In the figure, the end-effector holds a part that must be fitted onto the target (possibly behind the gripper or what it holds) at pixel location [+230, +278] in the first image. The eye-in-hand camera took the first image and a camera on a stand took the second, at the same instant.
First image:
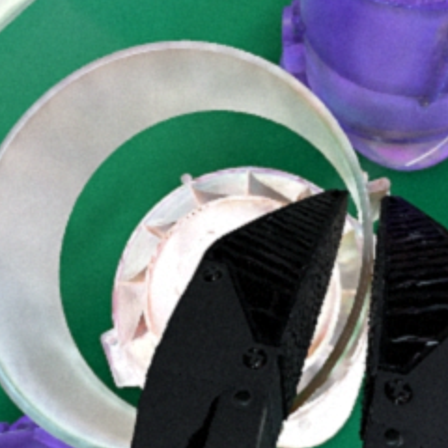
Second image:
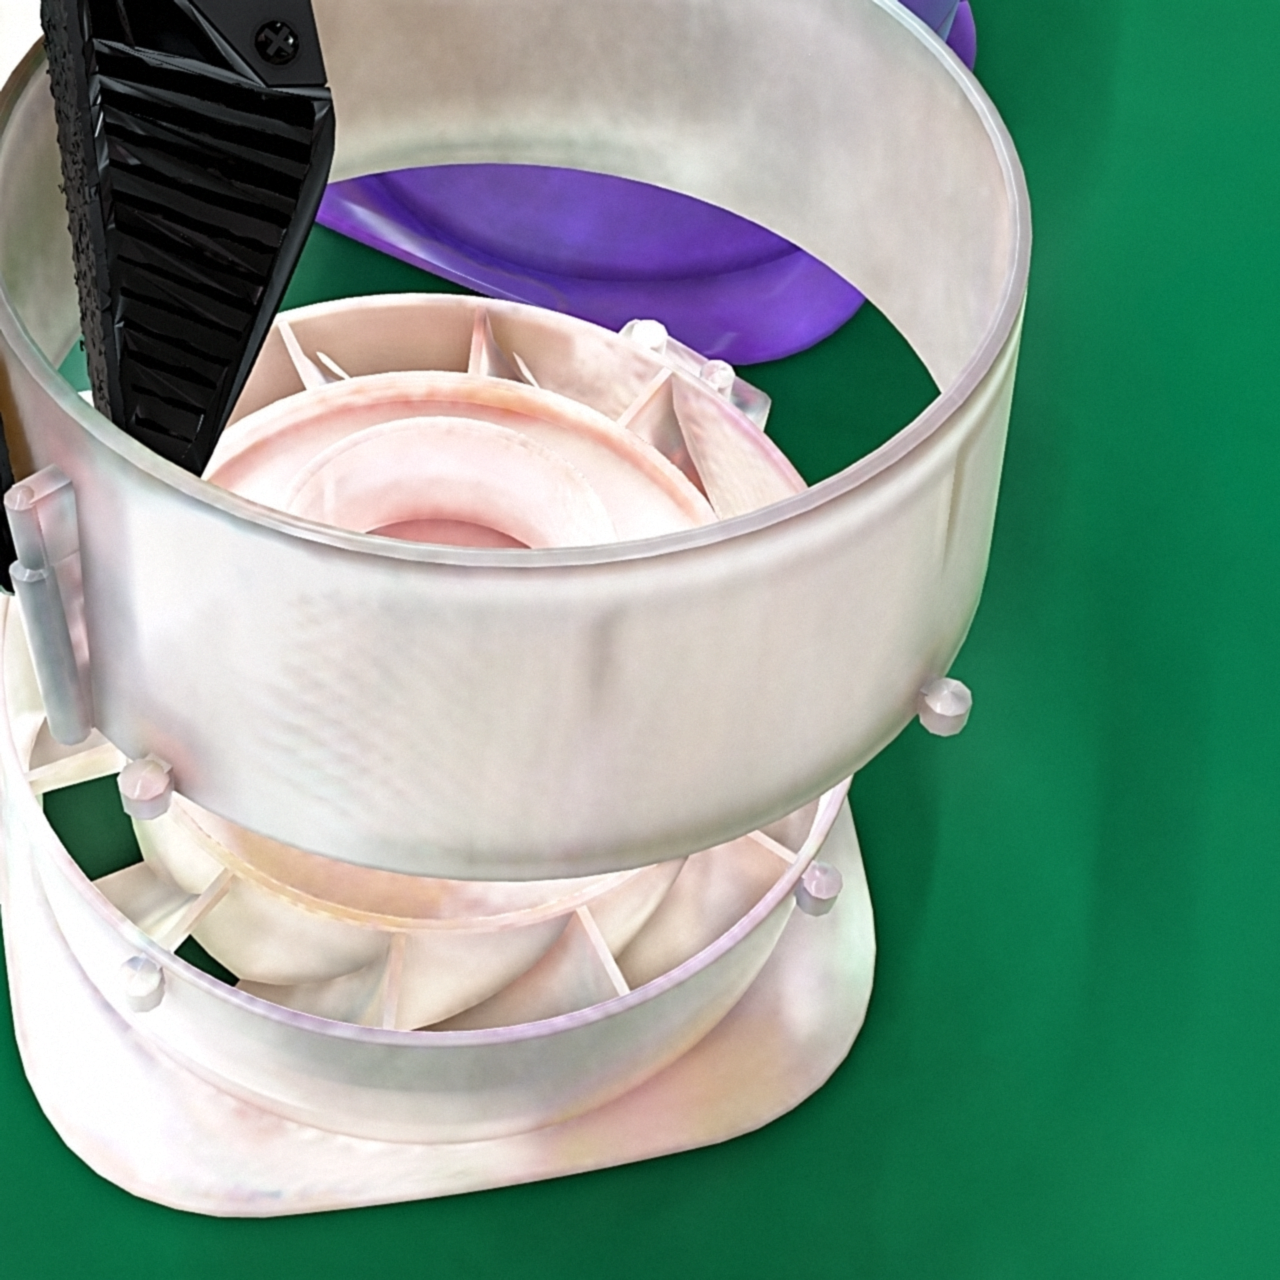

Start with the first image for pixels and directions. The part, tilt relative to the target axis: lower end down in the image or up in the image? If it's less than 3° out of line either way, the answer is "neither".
up
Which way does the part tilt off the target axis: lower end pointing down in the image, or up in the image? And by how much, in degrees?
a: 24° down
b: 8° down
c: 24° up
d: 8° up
d
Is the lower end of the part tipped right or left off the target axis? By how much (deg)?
right, 1°
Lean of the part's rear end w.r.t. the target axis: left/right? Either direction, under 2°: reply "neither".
neither
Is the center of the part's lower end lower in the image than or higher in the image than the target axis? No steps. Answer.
higher
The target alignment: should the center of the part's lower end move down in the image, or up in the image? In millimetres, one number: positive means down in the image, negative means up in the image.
2.9
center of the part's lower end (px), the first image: [203, 259]
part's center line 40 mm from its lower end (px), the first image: [163, 241]
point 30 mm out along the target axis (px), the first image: [213, 260]
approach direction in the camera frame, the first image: [0.15, 0.30, 0.94]
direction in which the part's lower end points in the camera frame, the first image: [0.18, 0.16, 0.97]
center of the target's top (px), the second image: [444, 560]
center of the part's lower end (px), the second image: [503, 468]
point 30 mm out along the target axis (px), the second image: [454, 430]
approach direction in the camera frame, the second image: [-0.12, 0.51, 0.85]
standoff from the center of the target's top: 21.8 mm
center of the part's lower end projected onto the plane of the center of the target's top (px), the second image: [493, 560]
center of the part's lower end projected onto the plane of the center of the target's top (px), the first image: [216, 272]
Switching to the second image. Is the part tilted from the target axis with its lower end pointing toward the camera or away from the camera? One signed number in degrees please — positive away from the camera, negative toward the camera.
-7
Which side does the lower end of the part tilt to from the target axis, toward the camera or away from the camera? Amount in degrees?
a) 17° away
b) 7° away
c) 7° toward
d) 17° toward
c
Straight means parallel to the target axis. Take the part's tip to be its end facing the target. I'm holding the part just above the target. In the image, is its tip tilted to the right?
Yes
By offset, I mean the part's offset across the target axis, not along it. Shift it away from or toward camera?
Toward
